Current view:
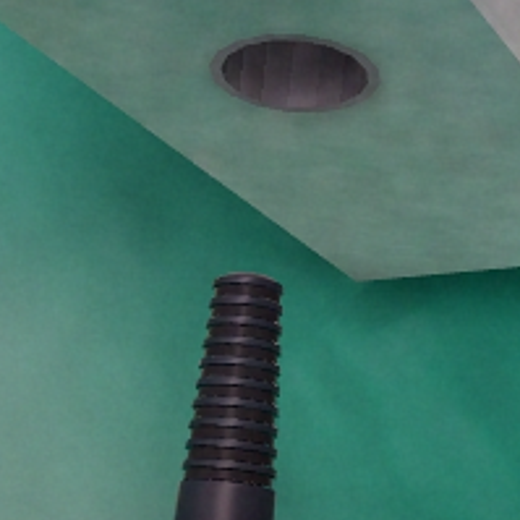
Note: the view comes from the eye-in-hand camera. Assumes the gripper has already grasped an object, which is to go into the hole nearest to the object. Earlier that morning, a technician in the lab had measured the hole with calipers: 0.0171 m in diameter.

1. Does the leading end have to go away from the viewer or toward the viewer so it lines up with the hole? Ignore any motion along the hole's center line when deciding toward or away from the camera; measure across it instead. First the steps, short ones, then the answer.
Leading end at (249, 278), hole at (294, 75)
Gap along the axis ≈ 22.6 mm
Pushed straight in, it lands at (267, 104)
Its miss has a component of 31.4 px away from the viewer
Scale that way ≈ 3.69 px/mm
Offset = 31.4 / 3.69 = 8.5 mm
Answer: toward

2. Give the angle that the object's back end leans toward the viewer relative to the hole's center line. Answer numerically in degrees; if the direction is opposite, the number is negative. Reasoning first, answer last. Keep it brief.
Leading end at (249, 278)
20 mm back along its center line: (232, 442)
If it were straight, that would be at (231, 440)
The difference has a component of 2.9 px away from the viewer
At about 1.81 px/mm, that's 2.9 / 1.81 = 1.6 mm
Its back end leans asin(1.6 / 20) = 5° that way, so its leading end points toward the viewer
Answer: -5
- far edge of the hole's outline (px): (290, 107)
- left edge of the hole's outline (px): (220, 68)
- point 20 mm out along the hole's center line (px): (277, 235)
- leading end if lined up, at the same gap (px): (275, 256)
